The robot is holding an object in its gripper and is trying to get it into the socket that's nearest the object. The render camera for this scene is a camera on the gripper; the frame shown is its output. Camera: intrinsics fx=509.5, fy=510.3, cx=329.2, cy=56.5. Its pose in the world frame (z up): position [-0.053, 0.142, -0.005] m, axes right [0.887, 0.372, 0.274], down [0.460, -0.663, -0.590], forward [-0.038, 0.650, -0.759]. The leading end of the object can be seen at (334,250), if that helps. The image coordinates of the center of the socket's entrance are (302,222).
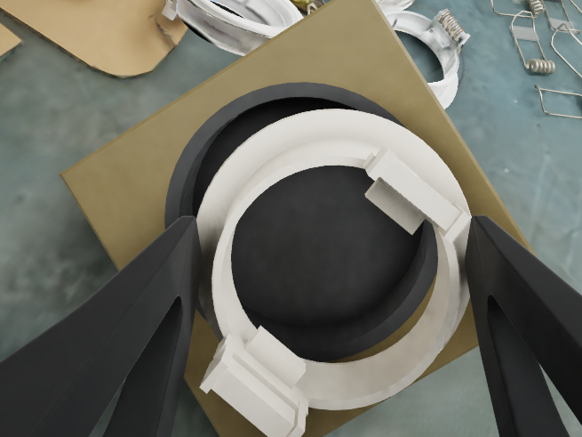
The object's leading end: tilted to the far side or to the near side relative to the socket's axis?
Far side
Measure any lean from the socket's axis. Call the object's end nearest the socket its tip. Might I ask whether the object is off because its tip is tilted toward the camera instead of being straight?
No
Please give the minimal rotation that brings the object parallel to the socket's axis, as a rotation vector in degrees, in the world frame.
[5, -1, -1]
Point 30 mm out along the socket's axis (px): (285,276)
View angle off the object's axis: 17°
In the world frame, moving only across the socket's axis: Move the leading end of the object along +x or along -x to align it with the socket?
-x
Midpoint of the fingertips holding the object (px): (333,238)
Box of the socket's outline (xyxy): [179, 97, 429, 348]
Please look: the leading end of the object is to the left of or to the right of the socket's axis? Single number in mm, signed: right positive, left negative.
8.6
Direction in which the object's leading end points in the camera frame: [-0.01, 0.06, 1.00]
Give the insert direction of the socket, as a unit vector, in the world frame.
[0.01, 0.68, -0.74]
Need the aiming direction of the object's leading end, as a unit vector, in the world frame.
[-0.02, 0.61, -0.80]
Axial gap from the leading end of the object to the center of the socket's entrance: 14.0 mm
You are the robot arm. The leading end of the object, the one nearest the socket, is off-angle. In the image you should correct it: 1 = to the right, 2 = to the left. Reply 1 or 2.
1
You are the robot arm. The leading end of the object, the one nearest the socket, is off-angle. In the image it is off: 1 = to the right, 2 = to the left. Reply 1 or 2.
2
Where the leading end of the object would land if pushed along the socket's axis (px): (337,228)
